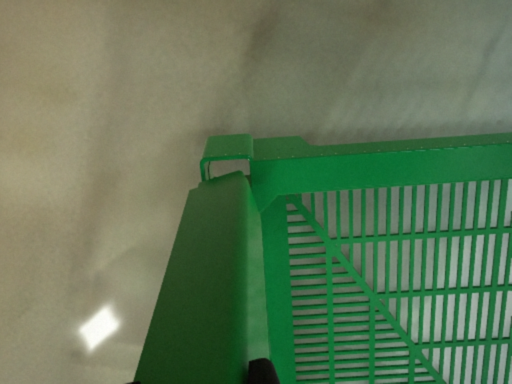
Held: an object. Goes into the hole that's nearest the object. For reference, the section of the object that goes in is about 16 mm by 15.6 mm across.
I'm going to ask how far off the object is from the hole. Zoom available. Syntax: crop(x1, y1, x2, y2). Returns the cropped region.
crop(150, 130, 300, 280)
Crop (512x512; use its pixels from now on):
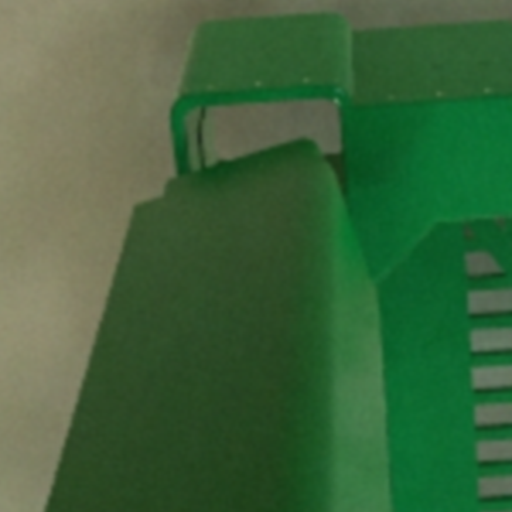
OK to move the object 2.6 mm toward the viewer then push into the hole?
Not yet. Tilt the object's tail end 4 deg away from the viewer, pivoting on its leading end. Twist it 14 deg clockwise, as seen from its tail end. Then make that move, and push it straight in.
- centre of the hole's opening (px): (267, 175)
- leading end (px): (265, 225)
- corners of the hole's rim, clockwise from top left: (182, 108), (338, 97), (350, 241), (198, 251)
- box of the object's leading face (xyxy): [167, 132, 362, 315]
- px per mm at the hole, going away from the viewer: 8.9
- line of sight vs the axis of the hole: 22 deg
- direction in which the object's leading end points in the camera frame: [-0.01, -0.33, 0.95]
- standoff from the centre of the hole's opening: 7.2 mm
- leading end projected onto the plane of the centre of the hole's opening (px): (268, 198)
